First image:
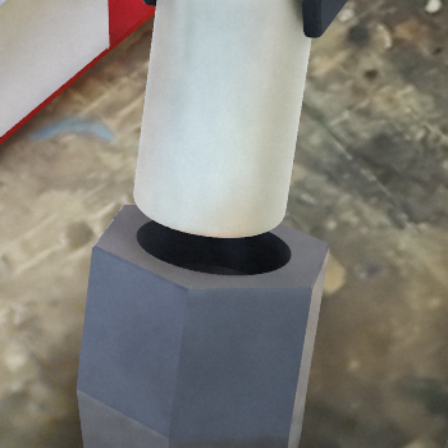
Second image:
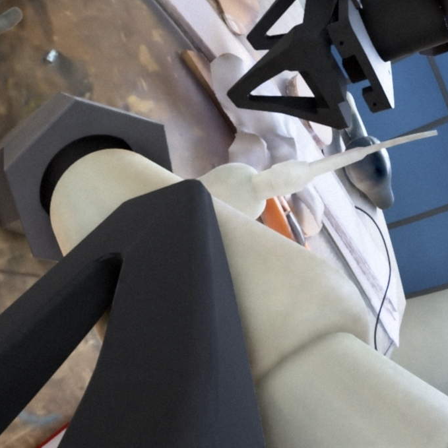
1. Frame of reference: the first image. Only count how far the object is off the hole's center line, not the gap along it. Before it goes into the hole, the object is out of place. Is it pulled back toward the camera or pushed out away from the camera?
Pushed out
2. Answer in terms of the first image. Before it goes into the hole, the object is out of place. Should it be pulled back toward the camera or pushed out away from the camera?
Pulled back
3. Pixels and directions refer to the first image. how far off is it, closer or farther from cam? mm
farther, 0.7 mm
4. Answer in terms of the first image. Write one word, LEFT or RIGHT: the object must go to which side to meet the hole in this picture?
RIGHT
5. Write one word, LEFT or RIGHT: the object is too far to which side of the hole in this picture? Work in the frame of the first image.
LEFT
